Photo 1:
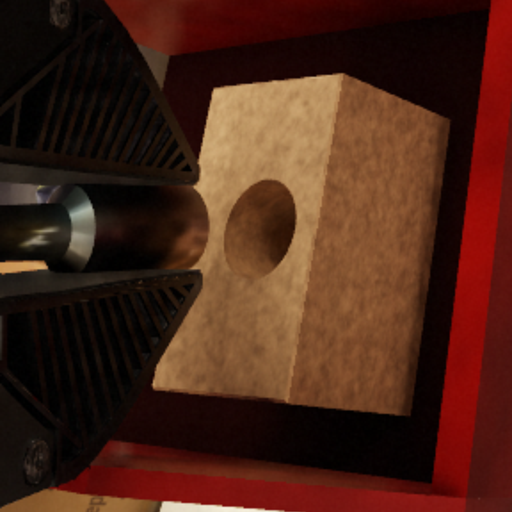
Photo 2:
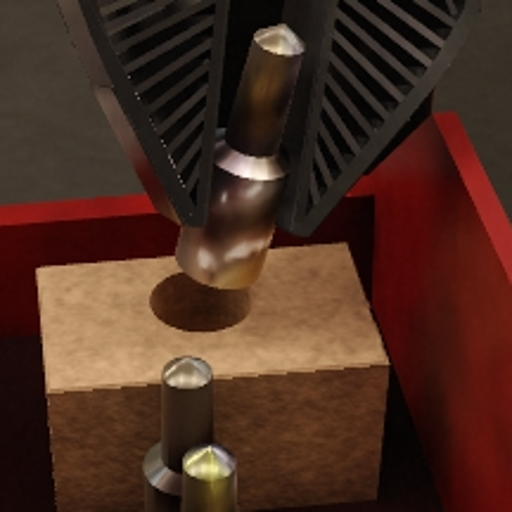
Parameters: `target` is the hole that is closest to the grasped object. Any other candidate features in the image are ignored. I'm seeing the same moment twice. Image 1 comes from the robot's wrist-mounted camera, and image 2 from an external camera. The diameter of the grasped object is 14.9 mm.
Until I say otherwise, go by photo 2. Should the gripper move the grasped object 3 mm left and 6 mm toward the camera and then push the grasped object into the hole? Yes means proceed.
No. That move goes the wrong way. Swing the grasped object's tail end 13 degrees left, pivoting on its leading end. Move the grasped object 3 mm left and 6 mm away from the camera. Then push it straight in.
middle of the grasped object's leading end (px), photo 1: (181, 227)
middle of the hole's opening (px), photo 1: (259, 229)
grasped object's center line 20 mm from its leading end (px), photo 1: (76, 231)
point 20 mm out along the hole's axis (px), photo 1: (169, 206)
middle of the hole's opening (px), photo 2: (201, 300)
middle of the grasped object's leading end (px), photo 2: (218, 261)
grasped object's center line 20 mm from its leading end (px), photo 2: (246, 161)
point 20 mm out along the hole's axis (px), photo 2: (201, 205)
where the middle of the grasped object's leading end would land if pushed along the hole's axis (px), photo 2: (217, 319)
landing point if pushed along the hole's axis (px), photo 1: (235, 240)
